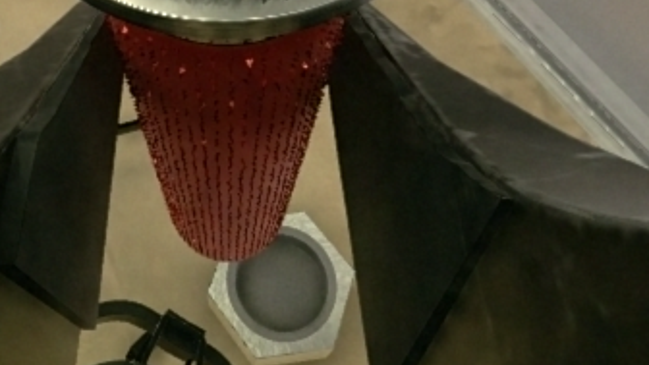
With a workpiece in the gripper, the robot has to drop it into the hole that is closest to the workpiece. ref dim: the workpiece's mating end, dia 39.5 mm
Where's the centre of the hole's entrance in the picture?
(281, 281)
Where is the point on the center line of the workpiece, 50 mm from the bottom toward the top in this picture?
(226, 166)
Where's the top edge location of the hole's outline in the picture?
(277, 234)
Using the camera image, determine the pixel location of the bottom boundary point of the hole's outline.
(285, 332)
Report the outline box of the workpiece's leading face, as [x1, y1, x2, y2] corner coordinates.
[171, 148, 282, 262]
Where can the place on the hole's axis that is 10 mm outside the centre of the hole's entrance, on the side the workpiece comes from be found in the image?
(282, 277)
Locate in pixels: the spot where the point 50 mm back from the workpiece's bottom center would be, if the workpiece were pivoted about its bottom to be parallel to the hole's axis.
(224, 155)
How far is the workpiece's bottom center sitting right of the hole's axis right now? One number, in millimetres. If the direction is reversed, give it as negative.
-24.5
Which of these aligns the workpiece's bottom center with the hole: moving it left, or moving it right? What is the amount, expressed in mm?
Right, 24.5 mm
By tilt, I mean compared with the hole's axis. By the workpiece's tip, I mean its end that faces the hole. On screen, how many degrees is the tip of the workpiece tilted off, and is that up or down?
4°, up
